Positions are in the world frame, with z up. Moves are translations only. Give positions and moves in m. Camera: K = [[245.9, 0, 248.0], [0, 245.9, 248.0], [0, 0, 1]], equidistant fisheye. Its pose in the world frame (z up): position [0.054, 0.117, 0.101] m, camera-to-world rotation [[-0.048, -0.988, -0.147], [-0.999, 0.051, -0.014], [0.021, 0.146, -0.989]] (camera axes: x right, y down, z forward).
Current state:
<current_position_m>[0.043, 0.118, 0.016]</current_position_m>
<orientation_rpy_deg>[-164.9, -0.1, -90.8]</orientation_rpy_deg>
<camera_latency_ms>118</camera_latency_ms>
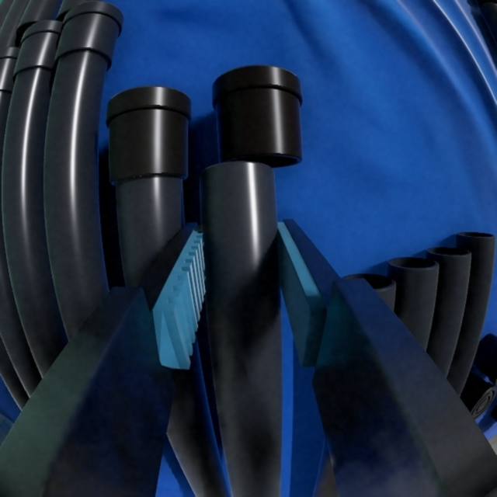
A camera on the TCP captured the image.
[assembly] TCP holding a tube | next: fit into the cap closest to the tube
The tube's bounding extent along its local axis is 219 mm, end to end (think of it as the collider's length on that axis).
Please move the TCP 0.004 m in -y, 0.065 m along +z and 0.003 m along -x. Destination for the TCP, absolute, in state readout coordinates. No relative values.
[0.040, 0.114, 0.081]
